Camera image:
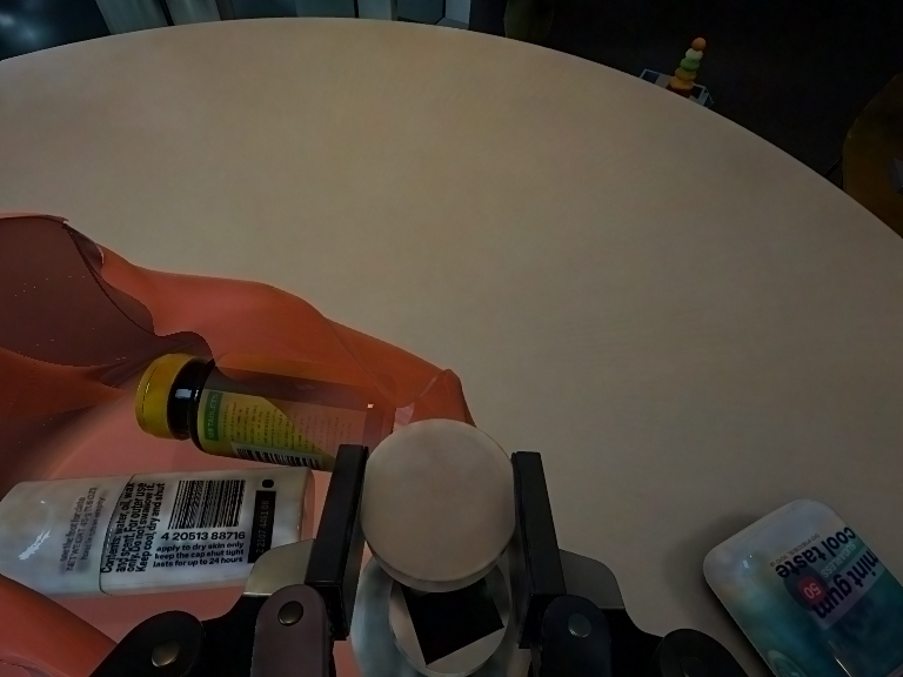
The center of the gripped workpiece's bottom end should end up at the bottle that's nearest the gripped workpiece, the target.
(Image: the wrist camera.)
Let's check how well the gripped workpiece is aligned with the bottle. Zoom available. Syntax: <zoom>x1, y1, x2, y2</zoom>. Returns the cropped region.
<zoom>320, 267, 730, 677</zoom>
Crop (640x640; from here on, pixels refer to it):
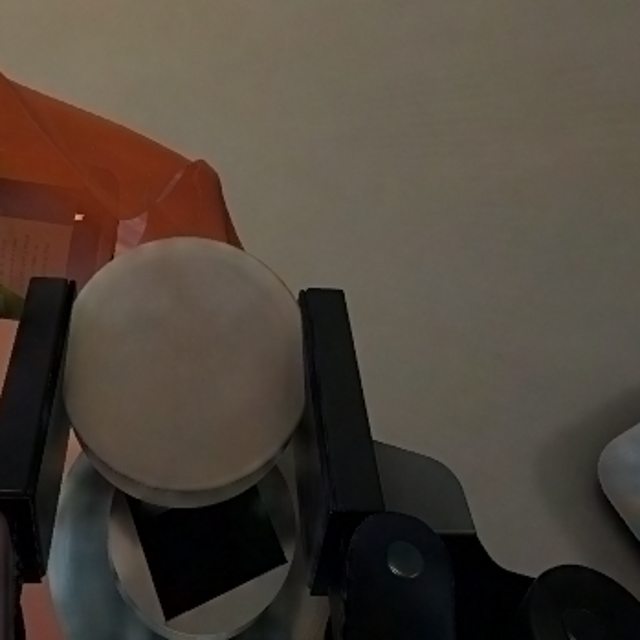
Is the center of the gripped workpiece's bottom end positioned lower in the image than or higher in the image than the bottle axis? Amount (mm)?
higher, 19.8 mm
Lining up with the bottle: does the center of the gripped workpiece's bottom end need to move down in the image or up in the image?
down
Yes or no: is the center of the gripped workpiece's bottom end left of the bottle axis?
yes
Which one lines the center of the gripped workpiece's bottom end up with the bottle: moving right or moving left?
right
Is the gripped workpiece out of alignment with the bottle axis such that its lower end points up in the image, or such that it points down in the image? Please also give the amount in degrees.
down, 1 degree
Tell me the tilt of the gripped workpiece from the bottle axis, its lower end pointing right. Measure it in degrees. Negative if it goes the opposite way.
0
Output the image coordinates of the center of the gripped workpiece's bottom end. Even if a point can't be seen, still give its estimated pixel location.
(184, 376)
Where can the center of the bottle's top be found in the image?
(202, 521)
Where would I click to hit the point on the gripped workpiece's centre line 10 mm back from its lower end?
(186, 356)
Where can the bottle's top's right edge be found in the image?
(296, 522)
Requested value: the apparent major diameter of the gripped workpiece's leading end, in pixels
240 px
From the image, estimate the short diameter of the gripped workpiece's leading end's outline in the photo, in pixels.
236 px
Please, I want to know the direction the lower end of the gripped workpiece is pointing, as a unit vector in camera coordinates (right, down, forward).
[-0.04, 0.59, 0.81]
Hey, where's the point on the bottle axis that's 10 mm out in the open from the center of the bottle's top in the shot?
(205, 512)
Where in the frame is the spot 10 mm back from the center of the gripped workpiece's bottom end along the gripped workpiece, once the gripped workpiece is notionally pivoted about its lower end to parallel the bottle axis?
(186, 357)
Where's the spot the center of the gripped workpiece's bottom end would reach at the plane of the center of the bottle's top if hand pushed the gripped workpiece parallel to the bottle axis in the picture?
(182, 397)
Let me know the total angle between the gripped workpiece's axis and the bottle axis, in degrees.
1 degree
